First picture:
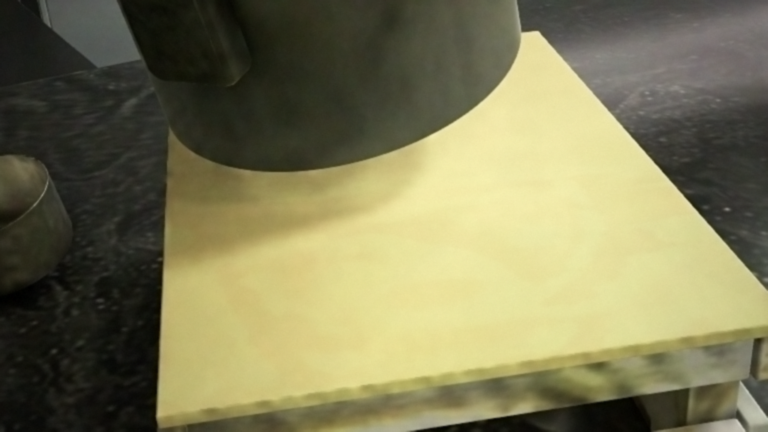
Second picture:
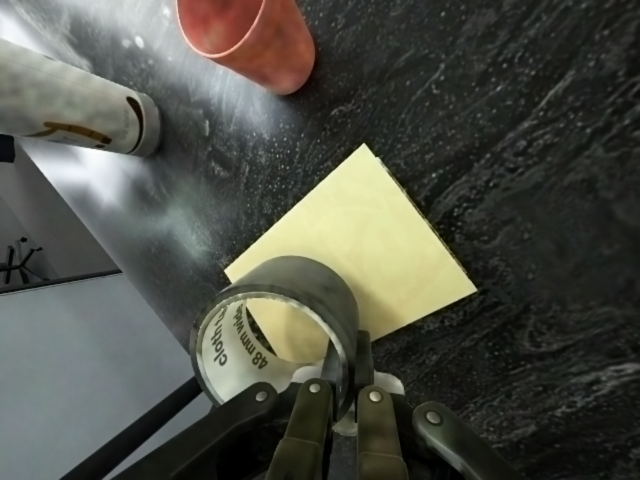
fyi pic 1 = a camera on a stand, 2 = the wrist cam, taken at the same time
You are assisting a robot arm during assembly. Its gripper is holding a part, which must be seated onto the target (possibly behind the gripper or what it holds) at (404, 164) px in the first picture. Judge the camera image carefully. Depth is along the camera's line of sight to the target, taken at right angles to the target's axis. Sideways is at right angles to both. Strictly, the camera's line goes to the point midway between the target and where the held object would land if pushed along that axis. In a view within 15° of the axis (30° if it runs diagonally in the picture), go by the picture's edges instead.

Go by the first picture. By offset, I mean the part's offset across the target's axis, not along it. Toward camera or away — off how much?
24 mm away from the camera.
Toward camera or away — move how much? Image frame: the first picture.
24 mm toward the camera.
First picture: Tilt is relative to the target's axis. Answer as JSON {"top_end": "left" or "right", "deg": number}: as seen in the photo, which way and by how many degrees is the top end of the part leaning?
{"top_end": "left", "deg": 9.0}
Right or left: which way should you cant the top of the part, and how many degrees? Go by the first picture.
Right, 9.0 degrees
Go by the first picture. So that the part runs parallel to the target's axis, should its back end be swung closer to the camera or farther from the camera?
Farther
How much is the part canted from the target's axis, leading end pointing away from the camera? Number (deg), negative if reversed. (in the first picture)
+9.0
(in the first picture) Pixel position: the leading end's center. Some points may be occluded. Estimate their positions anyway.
[340, 60]
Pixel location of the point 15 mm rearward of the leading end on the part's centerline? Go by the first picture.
[325, 6]
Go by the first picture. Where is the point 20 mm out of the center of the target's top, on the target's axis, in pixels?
[399, 84]
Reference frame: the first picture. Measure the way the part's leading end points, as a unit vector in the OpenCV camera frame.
[0.22, 0.76, 0.62]
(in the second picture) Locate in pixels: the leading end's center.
[295, 316]
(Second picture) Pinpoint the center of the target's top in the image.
[323, 278]
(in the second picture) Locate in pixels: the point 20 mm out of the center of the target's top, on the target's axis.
[311, 287]
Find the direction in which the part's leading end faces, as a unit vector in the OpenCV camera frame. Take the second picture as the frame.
[0.18, -0.20, 0.96]
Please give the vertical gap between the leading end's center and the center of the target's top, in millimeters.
17 mm
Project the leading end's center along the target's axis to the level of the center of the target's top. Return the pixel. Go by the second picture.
[306, 306]
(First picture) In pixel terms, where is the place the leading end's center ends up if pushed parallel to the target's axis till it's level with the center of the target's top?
[346, 126]
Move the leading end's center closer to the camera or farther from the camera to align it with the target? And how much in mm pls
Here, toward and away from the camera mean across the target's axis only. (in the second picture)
Closer, 26 mm
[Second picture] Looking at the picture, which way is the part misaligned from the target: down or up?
Down
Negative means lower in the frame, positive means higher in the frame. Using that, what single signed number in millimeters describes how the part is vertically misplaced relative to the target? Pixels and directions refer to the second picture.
-7 mm
